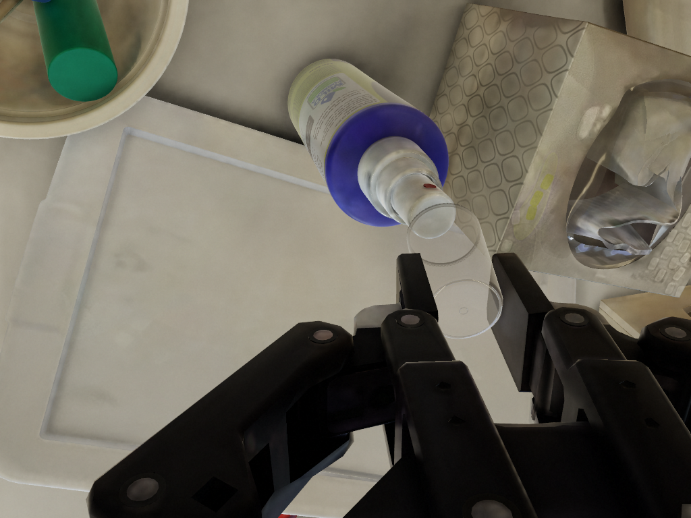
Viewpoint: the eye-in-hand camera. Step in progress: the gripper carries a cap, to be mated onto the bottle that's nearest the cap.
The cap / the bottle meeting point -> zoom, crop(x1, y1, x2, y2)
crop(370, 170, 550, 350)
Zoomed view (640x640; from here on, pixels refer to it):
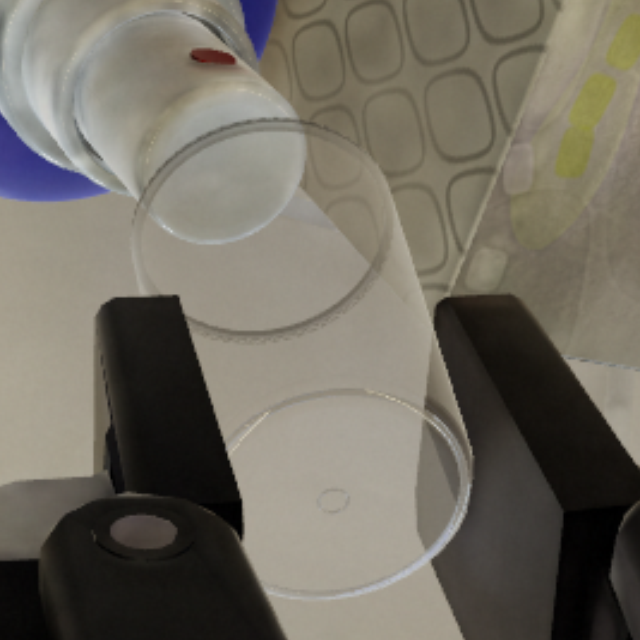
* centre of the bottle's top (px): (225, 166)
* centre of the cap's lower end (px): (261, 231)
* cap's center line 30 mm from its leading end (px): (318, 443)
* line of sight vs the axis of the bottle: 29°
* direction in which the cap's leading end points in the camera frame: [-0.01, -0.57, 0.82]
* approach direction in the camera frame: [-0.20, -0.42, 0.88]
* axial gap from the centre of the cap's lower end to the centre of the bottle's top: 8.2 mm
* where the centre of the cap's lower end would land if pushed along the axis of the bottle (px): (230, 196)

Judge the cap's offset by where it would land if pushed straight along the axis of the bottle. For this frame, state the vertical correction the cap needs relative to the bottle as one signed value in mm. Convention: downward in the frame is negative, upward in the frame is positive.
+3.0 mm

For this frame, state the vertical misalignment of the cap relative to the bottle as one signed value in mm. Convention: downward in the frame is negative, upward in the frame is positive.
-3.0 mm

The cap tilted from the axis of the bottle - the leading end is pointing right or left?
right

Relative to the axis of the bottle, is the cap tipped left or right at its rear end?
left

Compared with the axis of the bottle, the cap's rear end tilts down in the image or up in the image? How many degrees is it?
down, 9°

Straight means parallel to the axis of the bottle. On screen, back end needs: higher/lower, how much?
Higher, 9°
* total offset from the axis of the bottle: 3.1 mm
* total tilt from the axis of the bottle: 14°
